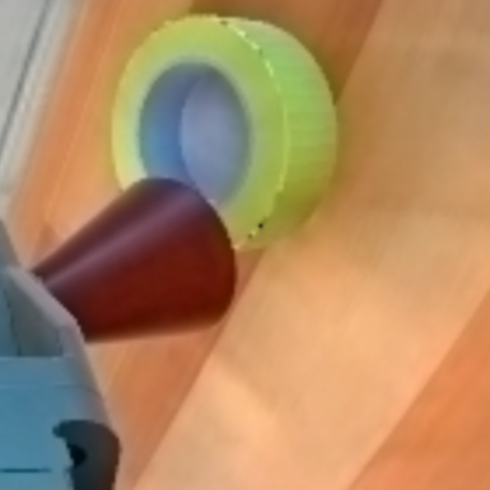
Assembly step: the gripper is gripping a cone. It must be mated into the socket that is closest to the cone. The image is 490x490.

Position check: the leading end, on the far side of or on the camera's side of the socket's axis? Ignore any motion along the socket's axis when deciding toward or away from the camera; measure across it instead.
camera's side
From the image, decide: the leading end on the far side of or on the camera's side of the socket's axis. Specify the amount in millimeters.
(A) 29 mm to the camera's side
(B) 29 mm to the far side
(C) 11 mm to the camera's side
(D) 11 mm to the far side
C
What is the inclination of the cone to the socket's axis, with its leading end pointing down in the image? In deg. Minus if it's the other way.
-9
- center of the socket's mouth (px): (189, 137)
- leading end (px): (171, 256)
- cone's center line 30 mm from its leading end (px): (78, 295)
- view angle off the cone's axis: 44°
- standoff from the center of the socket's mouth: 22 mm
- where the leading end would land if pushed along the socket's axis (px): (234, 243)
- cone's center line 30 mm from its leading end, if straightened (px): (70, 274)
